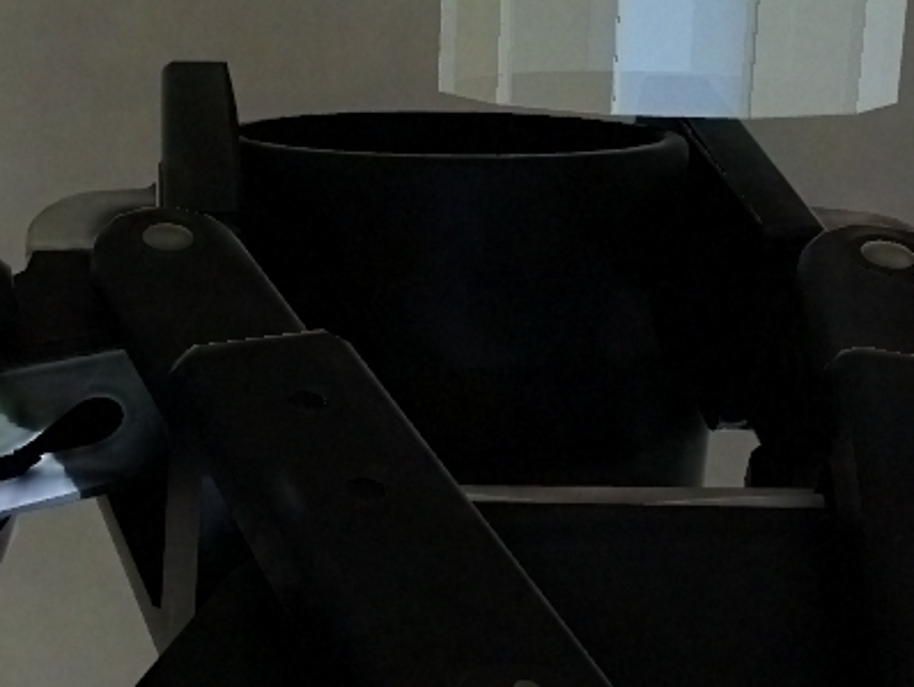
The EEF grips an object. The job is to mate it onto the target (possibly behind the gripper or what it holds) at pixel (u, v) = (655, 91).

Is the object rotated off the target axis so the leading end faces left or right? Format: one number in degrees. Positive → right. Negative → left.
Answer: -1
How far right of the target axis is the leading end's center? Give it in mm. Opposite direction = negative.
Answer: -19.8
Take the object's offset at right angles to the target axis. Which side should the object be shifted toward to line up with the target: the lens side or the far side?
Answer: the lens side
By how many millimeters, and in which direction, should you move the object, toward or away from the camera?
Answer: 4.6 mm toward the camera
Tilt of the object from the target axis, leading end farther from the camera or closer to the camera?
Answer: farther
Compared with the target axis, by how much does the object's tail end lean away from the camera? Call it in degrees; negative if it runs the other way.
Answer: -2
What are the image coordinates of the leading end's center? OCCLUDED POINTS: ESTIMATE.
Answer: (445, 129)
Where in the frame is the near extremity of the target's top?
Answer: (671, 117)
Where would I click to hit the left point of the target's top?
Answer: (434, 84)
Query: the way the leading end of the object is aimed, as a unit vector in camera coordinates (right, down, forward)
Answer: [-0.01, -0.99, -0.17]
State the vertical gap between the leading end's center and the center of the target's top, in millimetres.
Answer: 5.1 mm
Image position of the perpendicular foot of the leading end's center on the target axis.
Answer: (651, 144)
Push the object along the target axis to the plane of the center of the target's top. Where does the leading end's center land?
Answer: (447, 79)
